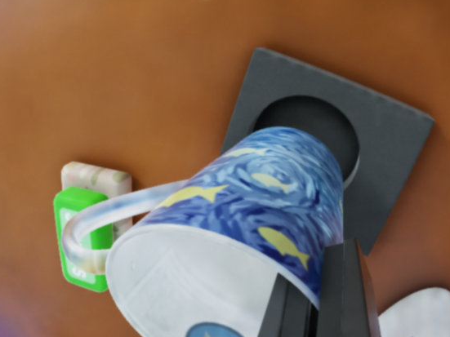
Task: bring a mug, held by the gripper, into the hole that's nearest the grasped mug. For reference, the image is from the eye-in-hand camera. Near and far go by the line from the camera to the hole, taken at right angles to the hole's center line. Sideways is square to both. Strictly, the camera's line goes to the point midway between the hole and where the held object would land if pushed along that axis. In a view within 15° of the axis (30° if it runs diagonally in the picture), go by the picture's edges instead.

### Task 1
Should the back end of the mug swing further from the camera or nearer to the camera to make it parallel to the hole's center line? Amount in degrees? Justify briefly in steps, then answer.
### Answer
Leading end at [287, 176]
50 mm back along its center line: [259, 230]
If it were straight, that would be at [269, 211]
The difference has a component of 23.4 px further from the camera
At about 1.87 px/mm, that's 23.4 / 1.87 = 12.5 mm
Its back end leans asin(12.5 / 50) = 14° that way, so its leading end points nearer to the camera
Answer: nearer, 14°

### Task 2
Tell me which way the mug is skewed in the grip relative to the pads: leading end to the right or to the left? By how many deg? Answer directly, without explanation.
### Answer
right, 8°

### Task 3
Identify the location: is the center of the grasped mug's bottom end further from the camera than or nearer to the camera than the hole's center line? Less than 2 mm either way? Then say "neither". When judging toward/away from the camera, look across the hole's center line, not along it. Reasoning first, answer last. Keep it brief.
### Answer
Leading end at [287, 176], hole at [301, 152]
Gap along the axis ≈ 18.7 mm
Pushed straight in, it lands at [292, 166]
Its miss has a component of 15.9 px further from the camera
Scale that way ≈ 1.55 px/mm
Offset = 15.9 / 1.55 = 10.3 mm
Answer: further

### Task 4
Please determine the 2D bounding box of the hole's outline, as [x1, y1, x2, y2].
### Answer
[245, 95, 359, 206]

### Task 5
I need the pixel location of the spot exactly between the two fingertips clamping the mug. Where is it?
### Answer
[328, 273]

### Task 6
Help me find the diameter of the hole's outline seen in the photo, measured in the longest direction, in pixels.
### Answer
116 px

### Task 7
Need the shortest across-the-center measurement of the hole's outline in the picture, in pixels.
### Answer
109 px

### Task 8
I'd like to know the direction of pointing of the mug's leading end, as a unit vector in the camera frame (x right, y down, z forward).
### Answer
[0.23, -0.57, 0.79]
